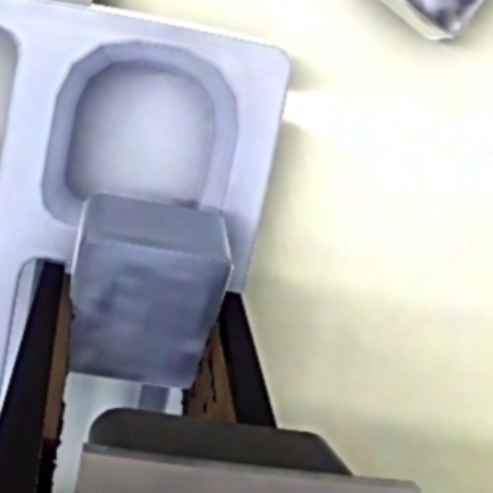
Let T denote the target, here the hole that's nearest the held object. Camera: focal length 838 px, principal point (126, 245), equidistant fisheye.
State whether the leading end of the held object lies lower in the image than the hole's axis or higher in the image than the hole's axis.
Lower

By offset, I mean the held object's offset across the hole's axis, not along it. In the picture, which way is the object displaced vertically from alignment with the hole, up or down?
Down

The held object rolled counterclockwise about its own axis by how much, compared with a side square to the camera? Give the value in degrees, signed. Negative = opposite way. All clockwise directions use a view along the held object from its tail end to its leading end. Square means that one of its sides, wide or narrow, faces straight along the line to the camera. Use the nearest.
-12.1

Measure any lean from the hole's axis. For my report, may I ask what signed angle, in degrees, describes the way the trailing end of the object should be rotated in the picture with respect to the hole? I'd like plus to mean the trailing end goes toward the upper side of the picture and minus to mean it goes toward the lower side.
+20.5°
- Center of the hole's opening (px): (141, 151)
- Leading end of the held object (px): (141, 267)
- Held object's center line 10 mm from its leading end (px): (141, 296)
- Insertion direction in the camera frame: [0.01, -0.20, 0.98]
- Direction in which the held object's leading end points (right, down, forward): [0.01, -0.53, 0.85]
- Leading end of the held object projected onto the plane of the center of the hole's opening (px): (141, 259)
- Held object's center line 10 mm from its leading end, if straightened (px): (141, 279)
